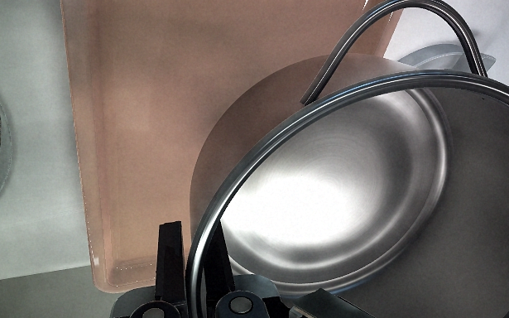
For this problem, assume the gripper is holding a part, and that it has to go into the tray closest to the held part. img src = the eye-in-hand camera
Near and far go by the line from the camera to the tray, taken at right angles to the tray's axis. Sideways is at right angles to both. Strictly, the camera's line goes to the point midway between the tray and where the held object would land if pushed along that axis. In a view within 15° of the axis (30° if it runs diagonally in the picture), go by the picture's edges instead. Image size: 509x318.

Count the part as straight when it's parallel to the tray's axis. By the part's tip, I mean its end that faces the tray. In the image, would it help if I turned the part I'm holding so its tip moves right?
No
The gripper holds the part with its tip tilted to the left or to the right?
The tip is tilted to the right.
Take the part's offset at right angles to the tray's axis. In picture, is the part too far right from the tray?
Yes
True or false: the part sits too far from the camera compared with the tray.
False
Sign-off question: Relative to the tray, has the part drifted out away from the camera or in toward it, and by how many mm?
In toward the camera, 10 mm
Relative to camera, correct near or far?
Far
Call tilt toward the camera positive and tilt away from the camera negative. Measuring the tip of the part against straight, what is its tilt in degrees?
-23.4°
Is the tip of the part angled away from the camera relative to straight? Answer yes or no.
yes
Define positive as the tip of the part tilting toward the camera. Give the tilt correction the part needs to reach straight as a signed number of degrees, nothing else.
23.4
